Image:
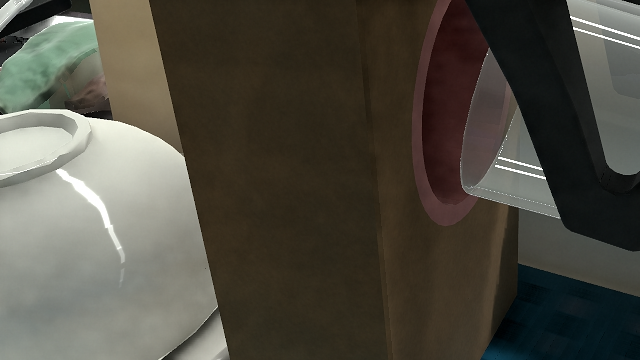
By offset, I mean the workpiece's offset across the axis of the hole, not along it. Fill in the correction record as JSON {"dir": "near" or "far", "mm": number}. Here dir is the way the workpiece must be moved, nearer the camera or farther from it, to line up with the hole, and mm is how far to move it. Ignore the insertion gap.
{"dir": "near", "mm": 4.3}

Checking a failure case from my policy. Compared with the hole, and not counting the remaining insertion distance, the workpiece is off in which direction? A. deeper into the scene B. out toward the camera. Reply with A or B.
A

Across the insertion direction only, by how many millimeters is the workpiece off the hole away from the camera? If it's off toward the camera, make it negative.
+4.3 mm

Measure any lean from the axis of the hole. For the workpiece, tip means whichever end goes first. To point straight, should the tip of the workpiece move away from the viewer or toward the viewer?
away

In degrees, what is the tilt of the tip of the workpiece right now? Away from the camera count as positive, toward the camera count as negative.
-5°

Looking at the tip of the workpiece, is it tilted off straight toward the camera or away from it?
Toward

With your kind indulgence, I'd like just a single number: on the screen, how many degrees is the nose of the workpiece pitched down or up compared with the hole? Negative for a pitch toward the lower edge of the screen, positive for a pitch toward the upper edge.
+9°

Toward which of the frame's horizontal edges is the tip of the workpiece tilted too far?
Toward the top edge

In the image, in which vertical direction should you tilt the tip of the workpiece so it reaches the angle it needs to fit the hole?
Down

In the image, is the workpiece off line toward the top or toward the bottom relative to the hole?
Toward the top
